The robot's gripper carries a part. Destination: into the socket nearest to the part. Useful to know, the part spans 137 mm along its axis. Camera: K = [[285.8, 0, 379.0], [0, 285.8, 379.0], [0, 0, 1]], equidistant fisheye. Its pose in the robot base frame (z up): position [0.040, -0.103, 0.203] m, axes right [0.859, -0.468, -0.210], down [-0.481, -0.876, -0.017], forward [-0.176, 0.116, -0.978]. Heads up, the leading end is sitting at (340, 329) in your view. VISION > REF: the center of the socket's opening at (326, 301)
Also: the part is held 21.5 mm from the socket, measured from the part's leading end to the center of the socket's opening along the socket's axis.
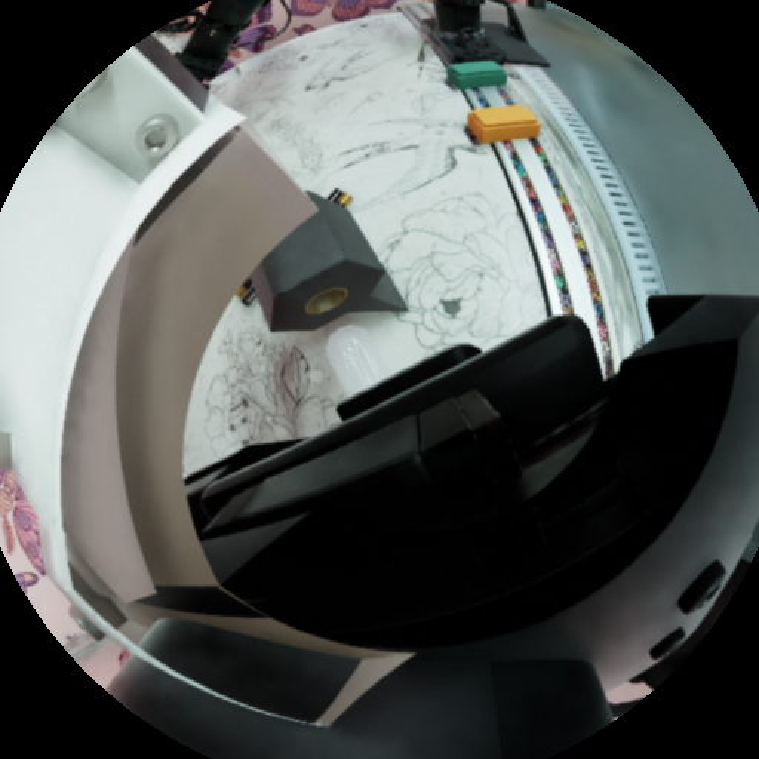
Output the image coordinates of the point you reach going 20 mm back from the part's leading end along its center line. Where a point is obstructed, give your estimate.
(363, 376)

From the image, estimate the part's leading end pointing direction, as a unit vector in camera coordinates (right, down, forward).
[-0.45, -0.89, -0.01]

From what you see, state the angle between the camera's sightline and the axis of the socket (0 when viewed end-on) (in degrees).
65°

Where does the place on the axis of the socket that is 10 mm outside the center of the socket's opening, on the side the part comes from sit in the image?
(335, 319)

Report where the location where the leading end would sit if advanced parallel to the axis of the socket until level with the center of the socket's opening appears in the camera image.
(318, 284)

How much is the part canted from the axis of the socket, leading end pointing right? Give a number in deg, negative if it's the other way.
-1

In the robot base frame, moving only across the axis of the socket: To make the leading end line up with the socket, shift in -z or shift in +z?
-z

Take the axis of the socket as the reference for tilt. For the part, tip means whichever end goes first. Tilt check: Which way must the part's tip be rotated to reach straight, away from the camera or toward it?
The tip must be rotated 7° away from the camera.

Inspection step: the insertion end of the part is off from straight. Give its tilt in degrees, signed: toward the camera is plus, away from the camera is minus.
7°

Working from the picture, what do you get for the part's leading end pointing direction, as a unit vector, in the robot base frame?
[0.04, 0.99, 0.12]

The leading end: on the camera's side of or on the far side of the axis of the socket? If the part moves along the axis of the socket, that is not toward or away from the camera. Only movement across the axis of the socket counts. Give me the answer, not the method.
camera's side
